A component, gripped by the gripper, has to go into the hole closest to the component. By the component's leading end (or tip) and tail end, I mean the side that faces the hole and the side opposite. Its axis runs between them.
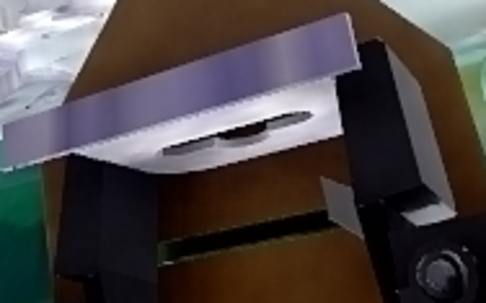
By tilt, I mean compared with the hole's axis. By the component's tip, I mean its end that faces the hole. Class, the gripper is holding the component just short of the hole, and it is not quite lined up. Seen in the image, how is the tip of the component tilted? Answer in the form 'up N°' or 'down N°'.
down 8°

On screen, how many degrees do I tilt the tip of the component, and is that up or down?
8°, up

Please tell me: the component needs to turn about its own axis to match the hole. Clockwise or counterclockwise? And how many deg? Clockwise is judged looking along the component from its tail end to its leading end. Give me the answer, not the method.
1° counterclockwise

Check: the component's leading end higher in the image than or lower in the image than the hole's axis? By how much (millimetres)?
14.0 mm higher

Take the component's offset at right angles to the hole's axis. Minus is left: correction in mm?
-5.7 mm

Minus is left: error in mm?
5.7 mm

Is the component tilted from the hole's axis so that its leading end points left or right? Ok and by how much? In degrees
15° right

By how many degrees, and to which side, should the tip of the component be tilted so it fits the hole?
15° to the left

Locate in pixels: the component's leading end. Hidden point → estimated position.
[271, 148]

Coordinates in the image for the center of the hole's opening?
[259, 233]

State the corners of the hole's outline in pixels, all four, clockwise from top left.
[149, 245], [372, 199], [377, 220], [152, 266]

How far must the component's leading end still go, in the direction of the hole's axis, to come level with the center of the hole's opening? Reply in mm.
Can't tell exactly from nearly end-on: probably 15 to 29 mm. A side view would help.

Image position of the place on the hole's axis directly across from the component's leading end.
[237, 240]

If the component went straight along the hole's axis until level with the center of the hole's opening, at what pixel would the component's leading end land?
[288, 153]

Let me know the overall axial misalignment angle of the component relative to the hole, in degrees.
17
